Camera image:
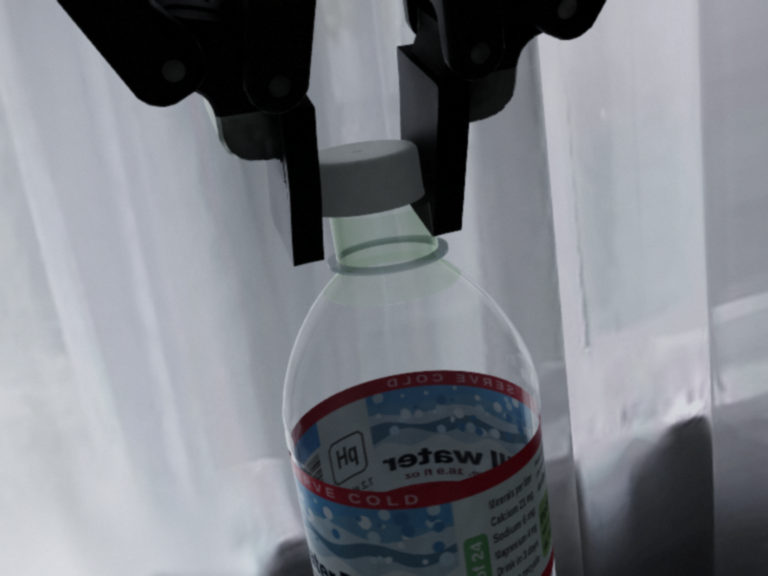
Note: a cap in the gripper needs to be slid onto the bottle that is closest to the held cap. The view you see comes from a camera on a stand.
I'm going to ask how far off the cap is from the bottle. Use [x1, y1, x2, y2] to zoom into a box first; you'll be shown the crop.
[230, 90, 490, 350]
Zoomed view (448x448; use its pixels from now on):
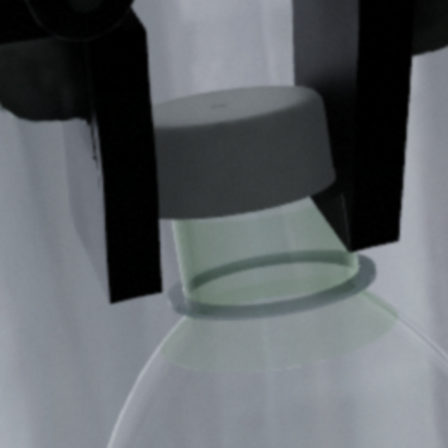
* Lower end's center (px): [231, 190]
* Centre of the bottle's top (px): [270, 277]
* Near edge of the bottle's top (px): [275, 306]
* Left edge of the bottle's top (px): [166, 292]
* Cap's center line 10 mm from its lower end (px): [220, 114]
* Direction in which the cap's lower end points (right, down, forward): [0.14, 0.94, 0.32]
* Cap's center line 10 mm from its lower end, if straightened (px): [220, 114]
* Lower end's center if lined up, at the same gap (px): [257, 184]
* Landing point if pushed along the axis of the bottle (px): [245, 283]
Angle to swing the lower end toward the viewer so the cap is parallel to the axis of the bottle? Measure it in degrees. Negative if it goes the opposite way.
1.3
